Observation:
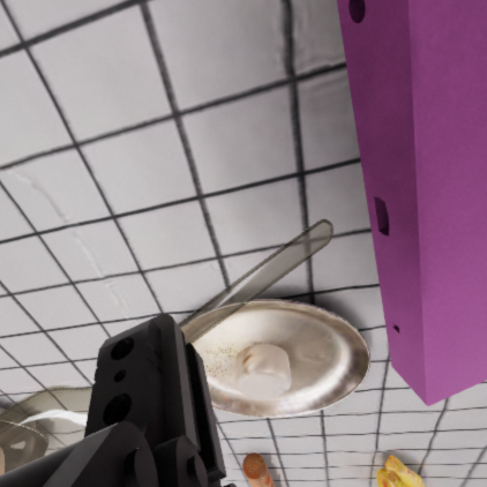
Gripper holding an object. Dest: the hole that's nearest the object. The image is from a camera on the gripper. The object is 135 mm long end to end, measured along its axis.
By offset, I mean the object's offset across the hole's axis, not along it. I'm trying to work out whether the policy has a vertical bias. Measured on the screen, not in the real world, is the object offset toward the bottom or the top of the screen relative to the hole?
Top
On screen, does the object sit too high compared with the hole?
Yes
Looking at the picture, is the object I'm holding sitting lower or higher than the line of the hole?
higher
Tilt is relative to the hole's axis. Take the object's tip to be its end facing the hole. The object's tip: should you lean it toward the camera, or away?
toward
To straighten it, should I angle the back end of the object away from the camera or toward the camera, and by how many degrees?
Away from the camera, 11 degrees
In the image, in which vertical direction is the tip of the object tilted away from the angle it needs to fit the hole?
Up
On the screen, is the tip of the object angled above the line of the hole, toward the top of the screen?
Yes
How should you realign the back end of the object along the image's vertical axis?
Tilt it up
